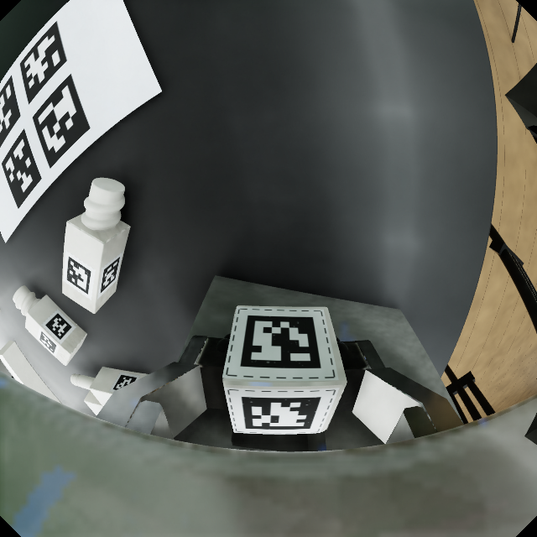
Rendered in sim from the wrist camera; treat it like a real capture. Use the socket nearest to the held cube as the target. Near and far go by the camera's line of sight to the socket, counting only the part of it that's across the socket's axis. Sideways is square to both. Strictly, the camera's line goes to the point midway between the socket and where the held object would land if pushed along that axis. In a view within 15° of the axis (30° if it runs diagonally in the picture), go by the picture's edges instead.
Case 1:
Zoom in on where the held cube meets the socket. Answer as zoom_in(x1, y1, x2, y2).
zoom_in(170, 320, 360, 510)
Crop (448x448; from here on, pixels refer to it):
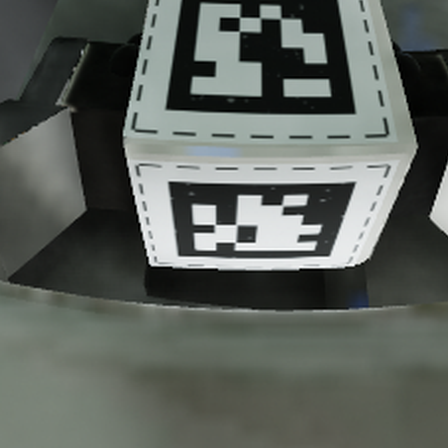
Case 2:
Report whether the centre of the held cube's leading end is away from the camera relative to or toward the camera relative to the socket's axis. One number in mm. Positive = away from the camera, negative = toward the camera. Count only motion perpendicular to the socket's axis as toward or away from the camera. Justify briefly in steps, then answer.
Leading end at (256,181), socket at (260,215)
Gap along the axis ≈ 3.9 mm
Pushed straight in, it lands at (251,194)
Its miss has a component of 15.5 px away from the camera
Scale that way ≈ 5.28 px/mm
Offset = 15.5 / 5.28 = 2.9 mm
Answer: 2.9
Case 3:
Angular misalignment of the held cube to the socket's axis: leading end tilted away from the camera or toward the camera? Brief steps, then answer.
Leading end at (256,181)
20 mm back along its center line: (264,99)
If it were straight, that would be at (292,96)
The difference has a component of 11.6 px toward the camera
At about 5.62 px/mm, that's 11.6 / 5.62 = 2.1 mm
Its rear end leans asin(2.1 / 20) = 6° that way, so its leading end points away from the camera
Answer: away
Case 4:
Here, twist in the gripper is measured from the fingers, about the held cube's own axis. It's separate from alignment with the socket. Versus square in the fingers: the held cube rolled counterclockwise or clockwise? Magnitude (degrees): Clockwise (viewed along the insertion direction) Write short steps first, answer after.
Across its leading end, its midline runs from (156,178) to (355,179)
Square in the fingers, that would run from (156,176) to (356,181)
So it's rolled about 1° counterclockwise
Answer: counterclockwise, 1°
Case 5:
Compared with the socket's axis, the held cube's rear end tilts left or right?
left
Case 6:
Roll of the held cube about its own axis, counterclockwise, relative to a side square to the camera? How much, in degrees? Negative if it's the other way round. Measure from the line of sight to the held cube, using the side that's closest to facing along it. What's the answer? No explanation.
5
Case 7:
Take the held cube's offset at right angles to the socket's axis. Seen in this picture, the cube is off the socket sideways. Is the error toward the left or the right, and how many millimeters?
Toward the left, 2.6 mm
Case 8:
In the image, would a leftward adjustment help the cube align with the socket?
No
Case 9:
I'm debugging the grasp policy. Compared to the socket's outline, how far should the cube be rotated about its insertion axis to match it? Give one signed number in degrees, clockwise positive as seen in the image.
2°
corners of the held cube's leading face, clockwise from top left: (165,102), (344,104), (368,267), (146,267)
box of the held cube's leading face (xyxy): [146, 102, 368, 267]
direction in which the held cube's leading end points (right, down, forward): [-0.02, 0.87, 0.49]
